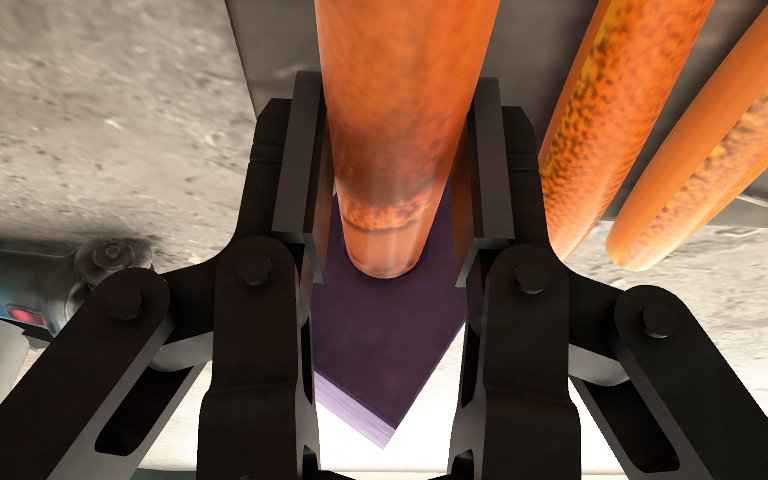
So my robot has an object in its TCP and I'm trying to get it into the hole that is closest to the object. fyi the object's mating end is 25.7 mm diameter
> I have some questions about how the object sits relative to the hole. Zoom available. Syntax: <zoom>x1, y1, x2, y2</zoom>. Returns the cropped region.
<zoom>180, 0, 590, 410</zoom>
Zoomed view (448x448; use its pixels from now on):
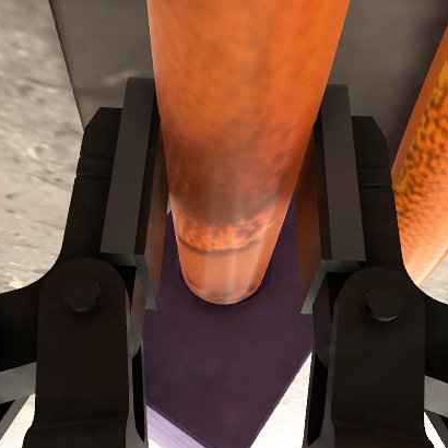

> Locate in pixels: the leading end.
(222, 268)

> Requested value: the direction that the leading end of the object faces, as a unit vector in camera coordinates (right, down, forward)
[-0.04, 0.45, 0.89]

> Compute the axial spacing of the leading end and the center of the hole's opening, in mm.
2.4 mm

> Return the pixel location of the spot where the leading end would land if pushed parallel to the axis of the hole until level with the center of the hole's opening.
(222, 272)

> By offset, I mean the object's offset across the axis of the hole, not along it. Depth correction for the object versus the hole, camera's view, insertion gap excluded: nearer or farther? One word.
farther

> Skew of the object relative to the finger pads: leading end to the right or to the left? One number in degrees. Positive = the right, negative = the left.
-1.0

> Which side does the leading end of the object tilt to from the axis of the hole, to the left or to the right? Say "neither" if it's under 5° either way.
neither

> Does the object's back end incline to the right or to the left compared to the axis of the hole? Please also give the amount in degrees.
Left, 1.0°

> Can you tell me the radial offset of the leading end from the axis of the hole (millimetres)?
4.1 mm
